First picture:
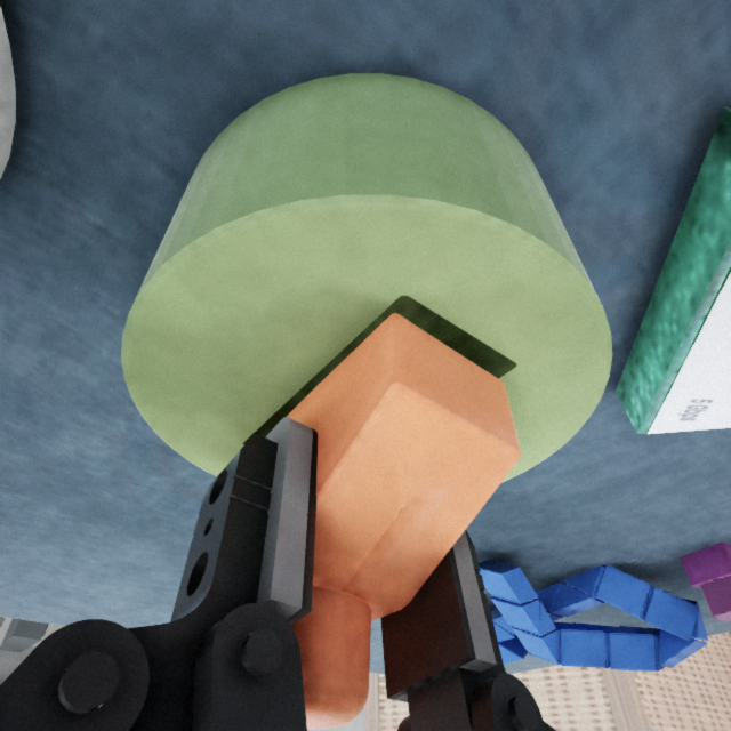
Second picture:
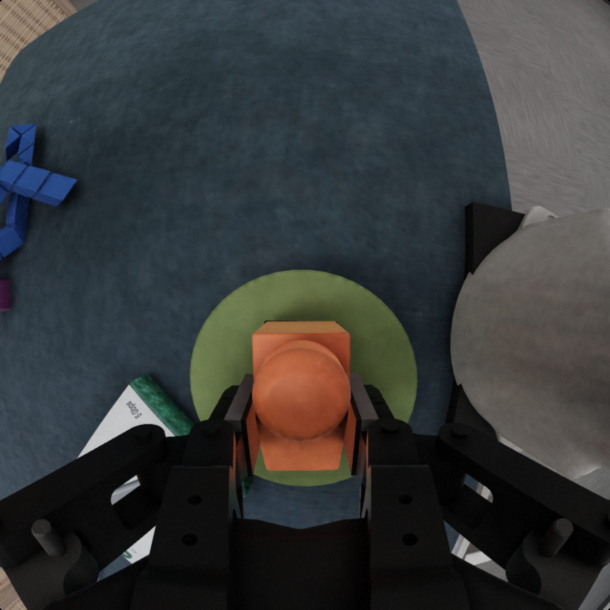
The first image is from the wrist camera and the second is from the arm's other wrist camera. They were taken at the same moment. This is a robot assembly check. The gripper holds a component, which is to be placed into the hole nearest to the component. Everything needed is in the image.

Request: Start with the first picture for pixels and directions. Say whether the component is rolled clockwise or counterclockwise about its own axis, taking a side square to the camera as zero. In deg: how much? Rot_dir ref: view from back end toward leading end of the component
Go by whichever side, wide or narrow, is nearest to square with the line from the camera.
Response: clockwise, 34.6 deg
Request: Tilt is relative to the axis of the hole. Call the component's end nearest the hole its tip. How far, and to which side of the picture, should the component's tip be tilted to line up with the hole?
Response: 1.9° to the left
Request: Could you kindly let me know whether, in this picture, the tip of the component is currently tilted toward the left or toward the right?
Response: The tip is tilted toward the right.
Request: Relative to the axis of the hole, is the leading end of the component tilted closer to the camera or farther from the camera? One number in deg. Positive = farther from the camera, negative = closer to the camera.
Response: 2.8
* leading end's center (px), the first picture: (360, 423)
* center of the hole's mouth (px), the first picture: (366, 408)
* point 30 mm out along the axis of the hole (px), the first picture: (367, 528)
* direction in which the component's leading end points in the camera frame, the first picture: [0.03, -0.72, 0.70]
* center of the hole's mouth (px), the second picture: (300, 390)
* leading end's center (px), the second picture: (302, 390)
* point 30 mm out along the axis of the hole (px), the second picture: (294, 415)
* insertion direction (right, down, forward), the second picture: [0.06, -0.03, 1.00]
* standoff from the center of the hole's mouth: 4.1 mm
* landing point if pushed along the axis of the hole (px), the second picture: (302, 387)
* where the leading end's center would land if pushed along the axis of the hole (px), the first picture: (360, 409)
